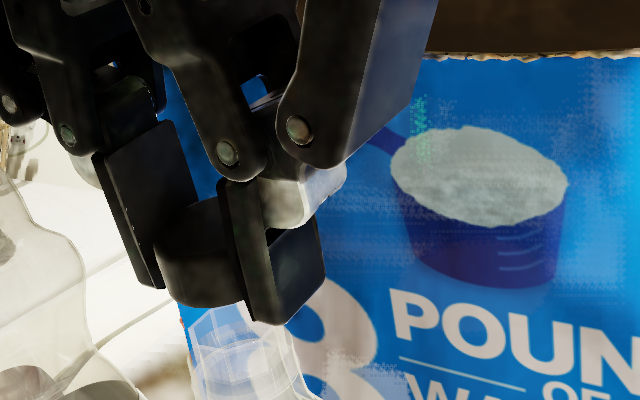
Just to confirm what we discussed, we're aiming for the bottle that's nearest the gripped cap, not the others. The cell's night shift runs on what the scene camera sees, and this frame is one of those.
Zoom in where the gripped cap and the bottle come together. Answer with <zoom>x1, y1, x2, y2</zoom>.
<zoom>130, 150, 380, 400</zoom>
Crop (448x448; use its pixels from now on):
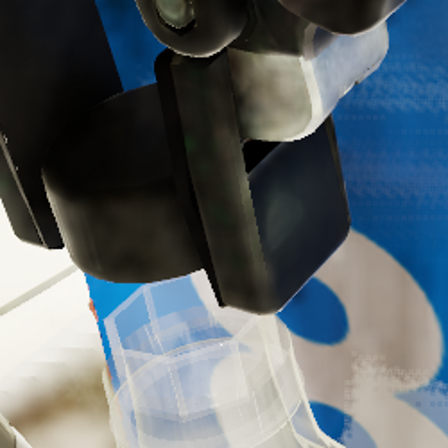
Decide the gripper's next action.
Tilt the gripped cap's top 5 deg right and 5 deg farther from the camera, pivoting on its lower end. Shift the gripped cap 1.5 mm left and 3.6 mm farther from the camera. Then slide it straight on.
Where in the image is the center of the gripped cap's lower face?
(175, 213)
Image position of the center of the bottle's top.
(186, 311)
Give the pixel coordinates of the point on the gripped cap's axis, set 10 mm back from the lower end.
(154, 152)
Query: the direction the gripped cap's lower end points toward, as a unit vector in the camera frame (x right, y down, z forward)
[0.21, 0.85, 0.48]
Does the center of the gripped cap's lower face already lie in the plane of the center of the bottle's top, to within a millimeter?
No
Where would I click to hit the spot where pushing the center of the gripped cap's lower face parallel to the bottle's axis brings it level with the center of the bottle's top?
(200, 322)
